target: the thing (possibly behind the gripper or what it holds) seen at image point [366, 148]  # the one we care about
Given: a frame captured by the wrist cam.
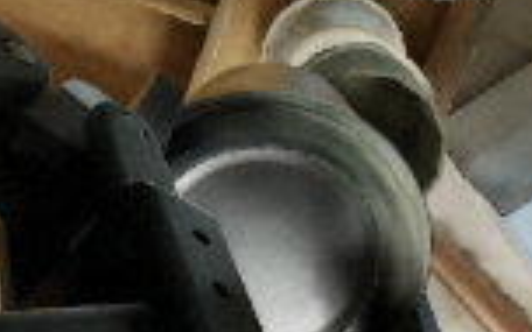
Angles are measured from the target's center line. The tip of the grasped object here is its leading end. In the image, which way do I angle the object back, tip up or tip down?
Tip down
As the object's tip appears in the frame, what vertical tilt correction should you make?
Tip tilted down
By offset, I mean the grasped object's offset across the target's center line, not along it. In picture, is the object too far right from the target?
No
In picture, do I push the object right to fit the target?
Yes
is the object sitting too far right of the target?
no
